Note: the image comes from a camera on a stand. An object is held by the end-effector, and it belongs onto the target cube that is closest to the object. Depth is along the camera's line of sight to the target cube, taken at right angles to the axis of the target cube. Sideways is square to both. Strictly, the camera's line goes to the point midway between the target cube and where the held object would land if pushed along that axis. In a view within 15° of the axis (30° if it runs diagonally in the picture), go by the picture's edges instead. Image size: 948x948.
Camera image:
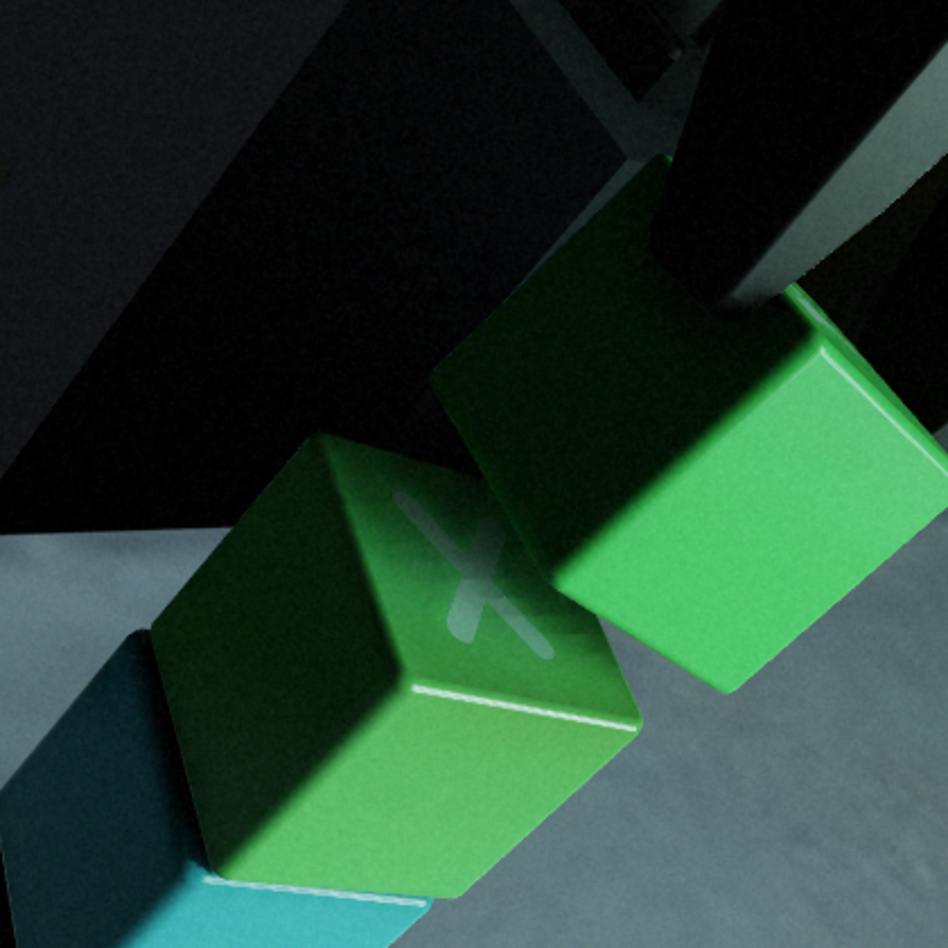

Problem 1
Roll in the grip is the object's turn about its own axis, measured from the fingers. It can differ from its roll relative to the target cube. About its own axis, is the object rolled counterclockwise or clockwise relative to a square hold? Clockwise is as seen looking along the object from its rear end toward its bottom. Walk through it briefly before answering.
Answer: Across its bottom, its midline runs from [514, 440] to [644, 650]
Square in the fingers, that would run from [509, 437] to [649, 653]
So it's rolled about 3° clockwise
So: clockwise
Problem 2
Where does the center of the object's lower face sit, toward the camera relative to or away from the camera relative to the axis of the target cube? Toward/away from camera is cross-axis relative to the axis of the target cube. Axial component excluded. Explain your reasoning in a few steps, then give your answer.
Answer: Bottom at [575, 539], target cube at [483, 577]
Gap along the axis ≈ 6.0 mm
Pushed straight on, it lands at [534, 580]
Its miss has a component of 33.2 px away from the camera
Scale that way ≈ 5.51 px/mm
Offset = 33.2 / 5.51 = 6.0 mm
So: away
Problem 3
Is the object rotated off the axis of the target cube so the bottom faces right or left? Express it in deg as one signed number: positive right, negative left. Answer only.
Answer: -3
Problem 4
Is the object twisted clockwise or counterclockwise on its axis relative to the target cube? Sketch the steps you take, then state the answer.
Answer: Across its bottom, its midline runs from [514, 440] to [644, 650]
Matched to the target cube, that would run from [510, 437] to [648, 652]
So it's rolled about 3° clockwise
So: clockwise
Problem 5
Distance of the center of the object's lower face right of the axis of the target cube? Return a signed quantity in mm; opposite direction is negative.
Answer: 3.5
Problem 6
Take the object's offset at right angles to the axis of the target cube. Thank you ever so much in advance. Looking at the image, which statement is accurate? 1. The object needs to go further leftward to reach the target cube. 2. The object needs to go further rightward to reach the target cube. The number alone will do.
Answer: 1
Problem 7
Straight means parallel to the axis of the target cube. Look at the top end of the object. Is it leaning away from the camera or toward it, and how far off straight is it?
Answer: Away from the camera, 15 degrees
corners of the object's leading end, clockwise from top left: [418, 372], [599, 500], [730, 704], [545, 588]
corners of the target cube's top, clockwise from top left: [309, 420], [547, 491], [655, 730], [404, 684]
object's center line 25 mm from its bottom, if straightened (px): [760, 351]
